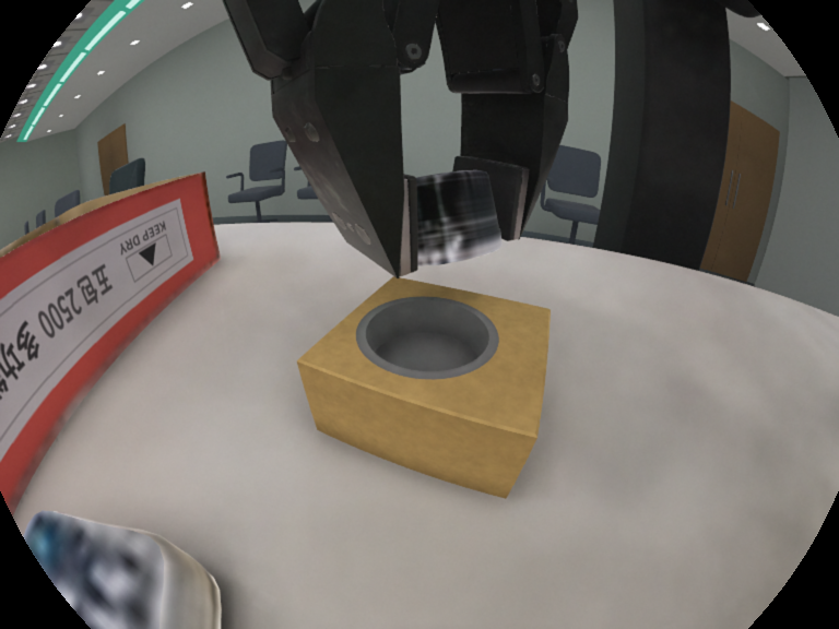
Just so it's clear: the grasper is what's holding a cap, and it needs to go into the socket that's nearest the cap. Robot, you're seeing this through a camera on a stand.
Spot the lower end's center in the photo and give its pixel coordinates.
[443, 252]
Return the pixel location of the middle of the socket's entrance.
[427, 330]
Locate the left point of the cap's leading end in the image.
[386, 262]
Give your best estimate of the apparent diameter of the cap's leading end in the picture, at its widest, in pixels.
117 px
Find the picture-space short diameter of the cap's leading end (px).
19 px
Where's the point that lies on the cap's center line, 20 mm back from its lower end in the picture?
[430, 180]
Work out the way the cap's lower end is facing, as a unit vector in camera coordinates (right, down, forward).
[0.18, 0.93, 0.33]
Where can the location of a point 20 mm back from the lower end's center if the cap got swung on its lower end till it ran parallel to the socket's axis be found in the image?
[447, 179]
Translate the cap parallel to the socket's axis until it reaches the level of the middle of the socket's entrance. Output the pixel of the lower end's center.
[440, 309]
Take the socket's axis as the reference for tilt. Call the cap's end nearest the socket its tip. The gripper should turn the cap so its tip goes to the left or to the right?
So the tip goes to the left.
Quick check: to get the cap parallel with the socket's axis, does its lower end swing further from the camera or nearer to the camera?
further
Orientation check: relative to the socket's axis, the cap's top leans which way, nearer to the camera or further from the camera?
further
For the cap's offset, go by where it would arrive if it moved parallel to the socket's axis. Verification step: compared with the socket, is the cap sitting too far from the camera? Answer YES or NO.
YES
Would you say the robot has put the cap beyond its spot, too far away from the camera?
Yes
